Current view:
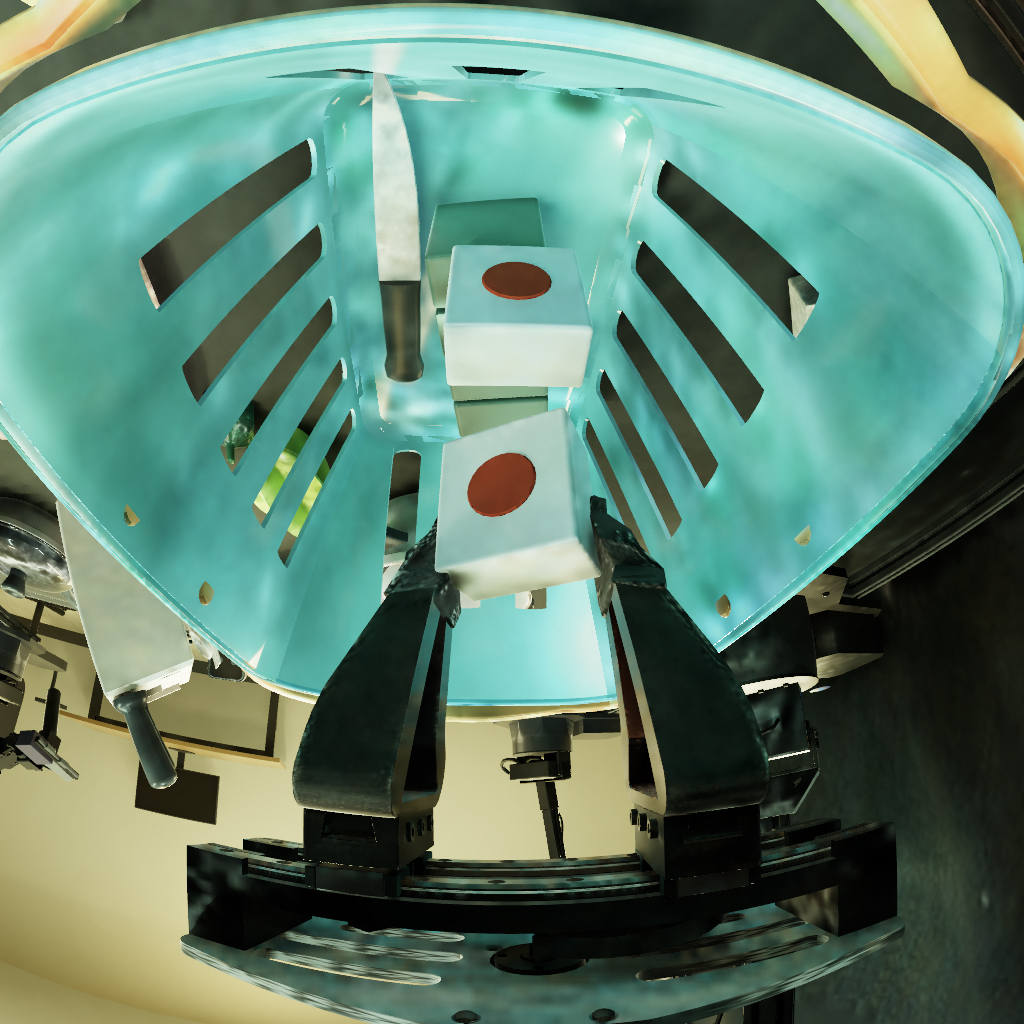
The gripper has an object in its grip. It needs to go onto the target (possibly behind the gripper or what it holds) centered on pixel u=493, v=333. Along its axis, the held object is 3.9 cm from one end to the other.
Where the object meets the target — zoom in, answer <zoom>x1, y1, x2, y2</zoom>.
<zoom>260, 230, 700, 670</zoom>
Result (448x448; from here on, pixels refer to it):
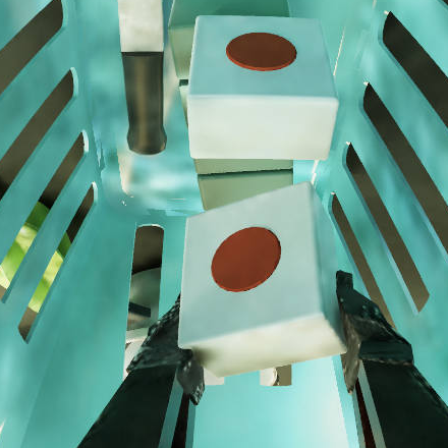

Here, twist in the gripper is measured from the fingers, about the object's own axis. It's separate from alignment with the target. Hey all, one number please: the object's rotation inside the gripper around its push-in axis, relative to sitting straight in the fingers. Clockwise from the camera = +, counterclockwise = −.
-19°

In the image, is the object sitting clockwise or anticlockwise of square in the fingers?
anticlockwise

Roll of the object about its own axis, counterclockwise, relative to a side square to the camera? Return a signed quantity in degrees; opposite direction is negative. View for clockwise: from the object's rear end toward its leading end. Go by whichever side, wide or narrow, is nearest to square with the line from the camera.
+22

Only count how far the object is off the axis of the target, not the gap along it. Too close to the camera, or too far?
Too far.

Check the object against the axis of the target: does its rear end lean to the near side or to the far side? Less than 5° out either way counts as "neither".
neither

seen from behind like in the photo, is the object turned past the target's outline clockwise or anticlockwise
anticlockwise

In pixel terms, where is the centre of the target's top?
(237, 105)

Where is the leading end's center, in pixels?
(260, 219)

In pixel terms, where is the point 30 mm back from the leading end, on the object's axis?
(263, 317)

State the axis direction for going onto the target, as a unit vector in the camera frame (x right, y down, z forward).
[-0.02, -0.85, 0.53]

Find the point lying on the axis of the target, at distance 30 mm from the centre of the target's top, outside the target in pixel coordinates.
(237, 171)

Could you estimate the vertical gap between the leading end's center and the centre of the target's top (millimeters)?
45 mm

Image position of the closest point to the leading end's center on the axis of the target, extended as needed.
(237, 212)

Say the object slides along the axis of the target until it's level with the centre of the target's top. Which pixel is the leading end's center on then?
(256, 113)
